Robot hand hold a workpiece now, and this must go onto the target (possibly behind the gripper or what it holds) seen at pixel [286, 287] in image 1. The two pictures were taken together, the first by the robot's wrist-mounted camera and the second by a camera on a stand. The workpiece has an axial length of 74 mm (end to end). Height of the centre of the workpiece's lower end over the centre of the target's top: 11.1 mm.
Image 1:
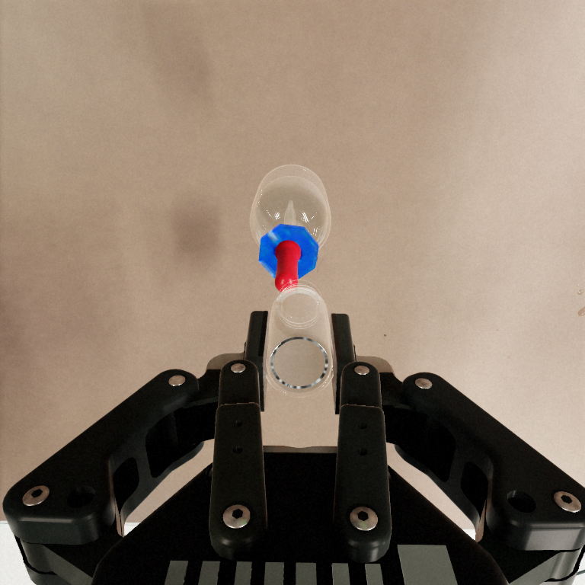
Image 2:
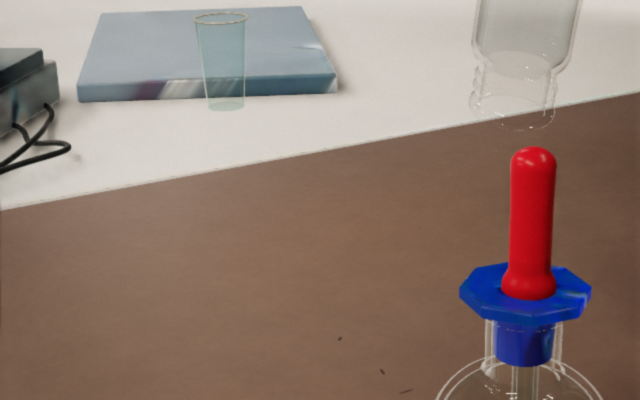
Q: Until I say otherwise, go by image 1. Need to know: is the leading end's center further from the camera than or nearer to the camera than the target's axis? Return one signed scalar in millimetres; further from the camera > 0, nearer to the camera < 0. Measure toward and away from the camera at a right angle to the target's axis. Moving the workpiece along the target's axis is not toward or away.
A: +2
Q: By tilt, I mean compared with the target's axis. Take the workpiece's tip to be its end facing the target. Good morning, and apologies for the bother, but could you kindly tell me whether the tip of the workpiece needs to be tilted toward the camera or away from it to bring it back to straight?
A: Toward
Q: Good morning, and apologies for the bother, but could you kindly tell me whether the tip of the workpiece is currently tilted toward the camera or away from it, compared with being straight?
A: Away
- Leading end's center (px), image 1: (299, 301)
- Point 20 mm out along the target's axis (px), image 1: (285, 307)
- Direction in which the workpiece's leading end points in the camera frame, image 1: [0.01, -0.31, 0.95]
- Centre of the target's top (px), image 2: (534, 148)
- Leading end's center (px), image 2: (510, 111)
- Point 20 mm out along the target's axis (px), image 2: (536, 77)
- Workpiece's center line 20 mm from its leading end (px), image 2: (522, 44)
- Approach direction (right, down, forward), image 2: [0.03, 0.94, 0.35]
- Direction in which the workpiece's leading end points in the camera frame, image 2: [-0.07, 0.85, 0.53]
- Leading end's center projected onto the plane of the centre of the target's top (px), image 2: (509, 150)
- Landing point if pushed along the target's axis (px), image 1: (299, 290)
